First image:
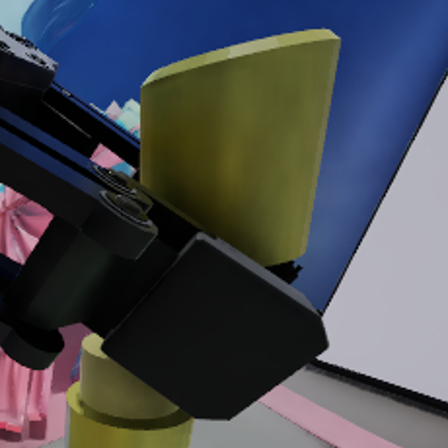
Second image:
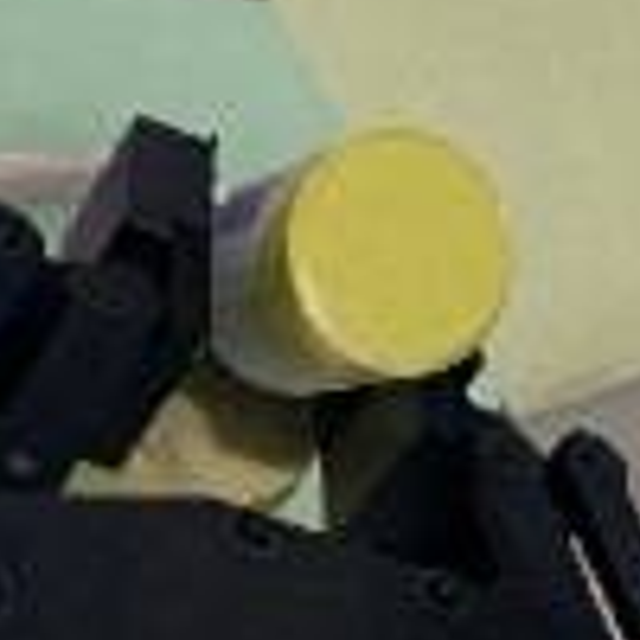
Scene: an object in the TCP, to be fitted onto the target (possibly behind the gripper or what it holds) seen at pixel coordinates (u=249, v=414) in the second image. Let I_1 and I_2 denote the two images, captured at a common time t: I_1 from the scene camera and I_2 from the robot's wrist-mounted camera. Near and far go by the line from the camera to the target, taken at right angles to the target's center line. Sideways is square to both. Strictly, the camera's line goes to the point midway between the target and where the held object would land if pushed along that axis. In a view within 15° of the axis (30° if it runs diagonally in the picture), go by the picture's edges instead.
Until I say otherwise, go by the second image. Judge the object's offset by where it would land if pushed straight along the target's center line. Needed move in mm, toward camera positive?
4.8 mm
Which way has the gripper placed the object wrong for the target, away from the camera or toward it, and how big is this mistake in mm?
Away from the camera, 4.8 mm.
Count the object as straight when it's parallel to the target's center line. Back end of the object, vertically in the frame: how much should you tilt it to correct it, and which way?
6°, up
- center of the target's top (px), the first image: (133,344)
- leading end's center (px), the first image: (216,252)
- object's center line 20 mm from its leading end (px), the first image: (229,93)
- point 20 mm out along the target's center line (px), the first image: (146,214)
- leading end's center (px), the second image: (294,282)
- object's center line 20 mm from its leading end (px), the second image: (388,254)
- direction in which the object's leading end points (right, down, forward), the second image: [-0.42, 0.11, 0.90]
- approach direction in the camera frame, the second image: [-0.37, 0.20, 0.91]
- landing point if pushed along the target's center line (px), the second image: (245,313)
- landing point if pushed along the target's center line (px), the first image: (200,344)
